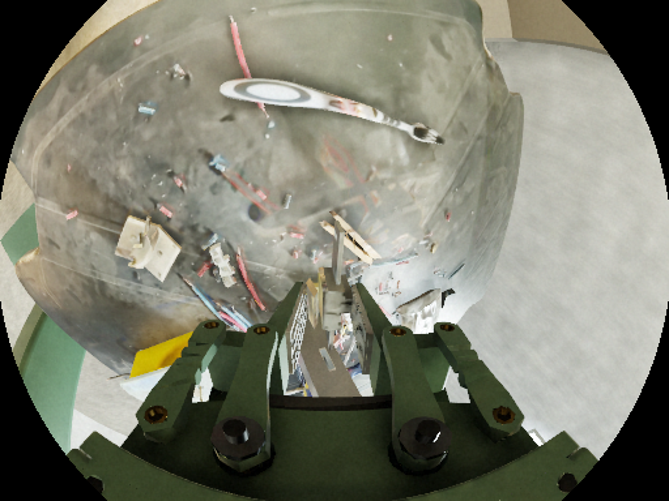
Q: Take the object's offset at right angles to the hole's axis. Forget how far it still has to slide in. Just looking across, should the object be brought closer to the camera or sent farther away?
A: closer

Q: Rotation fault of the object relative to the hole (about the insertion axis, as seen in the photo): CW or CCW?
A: CW

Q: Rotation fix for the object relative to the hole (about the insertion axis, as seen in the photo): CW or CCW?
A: CCW

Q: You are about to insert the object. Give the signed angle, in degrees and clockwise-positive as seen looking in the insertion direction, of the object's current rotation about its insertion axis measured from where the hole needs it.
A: +14°

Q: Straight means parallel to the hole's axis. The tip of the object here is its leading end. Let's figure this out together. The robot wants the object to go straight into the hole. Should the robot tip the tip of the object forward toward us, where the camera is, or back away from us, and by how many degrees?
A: Back away from us, 6 degrees.

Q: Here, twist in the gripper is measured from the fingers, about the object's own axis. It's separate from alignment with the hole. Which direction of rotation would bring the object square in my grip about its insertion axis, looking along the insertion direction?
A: Clockwise

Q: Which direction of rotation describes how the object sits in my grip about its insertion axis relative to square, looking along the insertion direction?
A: Counterclockwise

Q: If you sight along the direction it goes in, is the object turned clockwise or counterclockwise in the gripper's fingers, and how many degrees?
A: Counterclockwise, 9 degrees
